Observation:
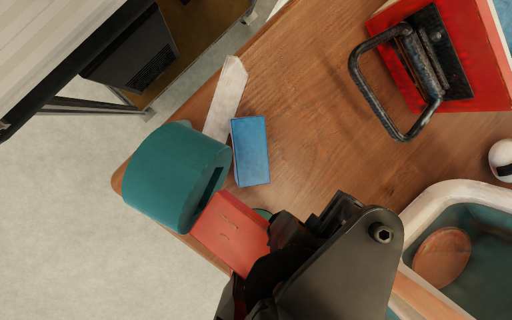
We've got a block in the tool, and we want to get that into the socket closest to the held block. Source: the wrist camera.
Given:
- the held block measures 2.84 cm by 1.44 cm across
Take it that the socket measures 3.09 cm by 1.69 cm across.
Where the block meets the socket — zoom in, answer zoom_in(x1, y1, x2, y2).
zoom_in(130, 110, 320, 300)
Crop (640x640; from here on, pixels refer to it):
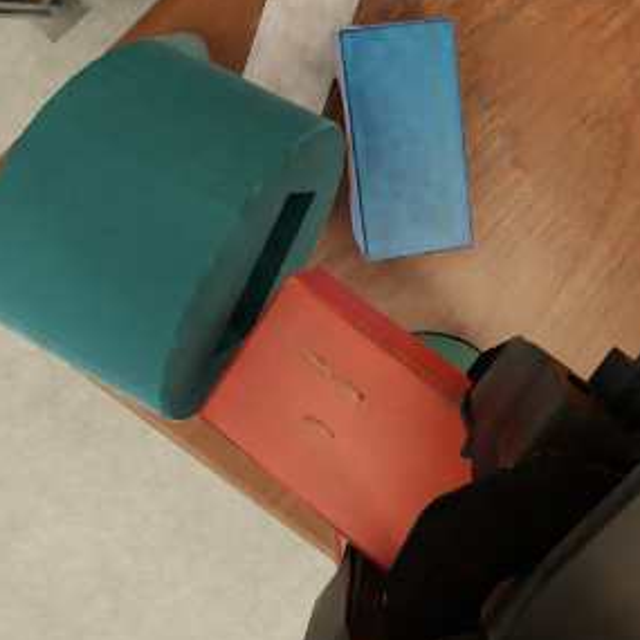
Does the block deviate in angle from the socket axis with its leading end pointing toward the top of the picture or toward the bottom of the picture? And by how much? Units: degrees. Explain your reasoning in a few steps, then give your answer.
Leading end at (259, 336)
30 mm back along its center line: (402, 448)
If it were straight, that would be at (417, 421)
The difference has a component of 30.7 px toward the bottom of the picture
At about 6.48 px/mm, that's 30.7 / 6.48 = 4.7 mm
Its back end leans asin(4.7 / 30) = 9° that way, so its leading end points toward the top of the picture
So: up, 9 degrees
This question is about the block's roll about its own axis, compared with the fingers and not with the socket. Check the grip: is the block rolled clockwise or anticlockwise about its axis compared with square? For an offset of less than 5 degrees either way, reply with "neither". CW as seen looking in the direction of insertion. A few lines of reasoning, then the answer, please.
Across its leading end, its midline runs from (214, 404) to (304, 267)
Square in the fingers, that would run from (215, 404) to (304, 267)
So it's rolled about 1° clockwise
So: neither
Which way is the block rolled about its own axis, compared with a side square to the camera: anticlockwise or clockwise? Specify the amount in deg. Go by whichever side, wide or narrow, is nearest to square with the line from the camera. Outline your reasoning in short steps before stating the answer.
Across its leading end, its midline runs from (214, 404) to (304, 267)
Square to the camera, that would run from (202, 407) to (312, 269)
So it's rolled about 22° anticlockwise
So: anticlockwise, 22 degrees
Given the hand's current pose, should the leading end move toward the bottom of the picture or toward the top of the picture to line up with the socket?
up
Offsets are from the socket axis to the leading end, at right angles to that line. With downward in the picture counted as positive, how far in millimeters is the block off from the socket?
+10.4 mm
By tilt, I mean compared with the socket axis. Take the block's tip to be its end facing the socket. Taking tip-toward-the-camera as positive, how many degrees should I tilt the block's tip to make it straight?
2 degrees
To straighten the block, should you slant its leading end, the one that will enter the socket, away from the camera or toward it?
toward
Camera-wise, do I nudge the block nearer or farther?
farther
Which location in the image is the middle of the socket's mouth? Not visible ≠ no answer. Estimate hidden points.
(267, 270)
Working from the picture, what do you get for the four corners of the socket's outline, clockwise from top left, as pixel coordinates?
(288, 193), (317, 191), (248, 337), (210, 359)
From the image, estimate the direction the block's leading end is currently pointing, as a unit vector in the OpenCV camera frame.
[-0.81, -0.55, 0.20]
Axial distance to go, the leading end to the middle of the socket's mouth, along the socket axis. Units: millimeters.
5.4 mm
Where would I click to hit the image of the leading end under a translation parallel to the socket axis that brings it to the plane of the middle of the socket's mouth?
(231, 321)
